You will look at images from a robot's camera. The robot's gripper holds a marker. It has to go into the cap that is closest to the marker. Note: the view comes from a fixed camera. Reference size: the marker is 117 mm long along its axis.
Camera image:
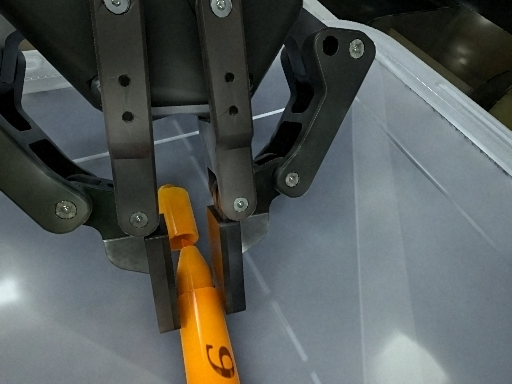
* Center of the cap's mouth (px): (181, 241)
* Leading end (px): (185, 239)
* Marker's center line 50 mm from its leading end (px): (207, 360)
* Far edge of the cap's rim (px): (183, 248)
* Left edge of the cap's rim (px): (166, 246)
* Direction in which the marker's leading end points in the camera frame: [-0.29, -0.78, 0.55]
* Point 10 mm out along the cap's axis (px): (187, 261)
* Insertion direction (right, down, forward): [-0.36, -0.79, 0.50]
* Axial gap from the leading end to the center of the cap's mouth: 0.7 mm
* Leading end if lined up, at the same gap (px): (181, 243)
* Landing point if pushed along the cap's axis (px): (185, 238)
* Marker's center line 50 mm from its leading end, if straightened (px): (219, 357)

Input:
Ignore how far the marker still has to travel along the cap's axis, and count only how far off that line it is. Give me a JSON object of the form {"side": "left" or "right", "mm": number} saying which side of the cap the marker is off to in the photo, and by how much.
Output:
{"side": "right", "mm": 1.9}

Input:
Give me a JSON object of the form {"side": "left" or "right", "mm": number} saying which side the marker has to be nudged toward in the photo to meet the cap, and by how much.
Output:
{"side": "left", "mm": 1.9}

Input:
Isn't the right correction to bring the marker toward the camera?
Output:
No

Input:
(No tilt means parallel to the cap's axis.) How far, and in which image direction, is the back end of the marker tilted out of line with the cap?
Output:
5° to the left

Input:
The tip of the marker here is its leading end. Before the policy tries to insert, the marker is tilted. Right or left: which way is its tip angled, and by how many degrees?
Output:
Right, 5 degrees
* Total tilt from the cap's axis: 5 degrees
